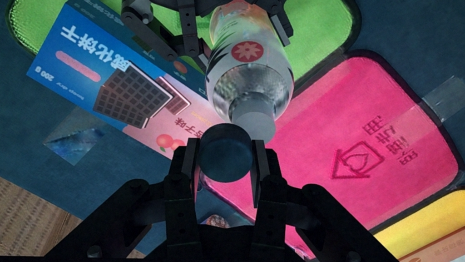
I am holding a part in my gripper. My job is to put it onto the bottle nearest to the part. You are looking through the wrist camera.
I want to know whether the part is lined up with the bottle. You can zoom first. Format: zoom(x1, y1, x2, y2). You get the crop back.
zoom(150, 50, 310, 210)
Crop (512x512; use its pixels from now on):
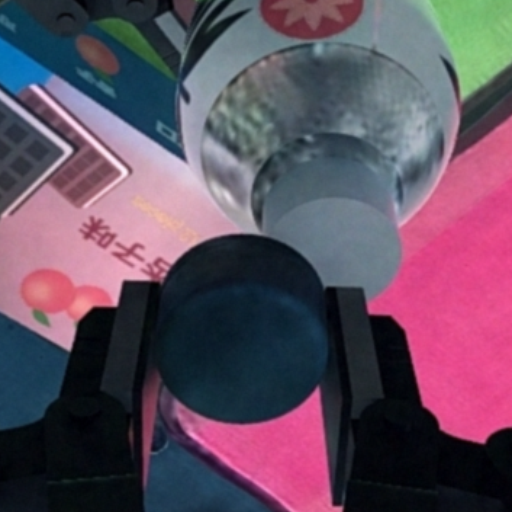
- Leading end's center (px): [242, 305]
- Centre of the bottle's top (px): [332, 256]
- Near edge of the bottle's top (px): [331, 197]
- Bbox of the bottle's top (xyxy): [263, 197, 402, 312]
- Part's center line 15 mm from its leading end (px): [241, 351]
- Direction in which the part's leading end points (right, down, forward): [-0.01, -0.50, 0.87]
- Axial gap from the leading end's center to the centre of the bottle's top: 9.3 mm
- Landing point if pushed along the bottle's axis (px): [242, 276]
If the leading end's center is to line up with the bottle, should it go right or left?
Right
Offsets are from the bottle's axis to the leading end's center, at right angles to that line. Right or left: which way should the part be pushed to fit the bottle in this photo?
It should be pushed to the right.
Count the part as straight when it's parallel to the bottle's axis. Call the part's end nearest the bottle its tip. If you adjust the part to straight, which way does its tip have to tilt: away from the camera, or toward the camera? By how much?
Toward the camera, 5 degrees
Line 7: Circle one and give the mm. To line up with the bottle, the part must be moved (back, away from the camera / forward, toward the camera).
Forward, toward the camera, 3.7 mm
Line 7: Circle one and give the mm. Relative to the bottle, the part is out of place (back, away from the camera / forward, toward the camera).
Back, away from the camera, 3.7 mm
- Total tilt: 5°
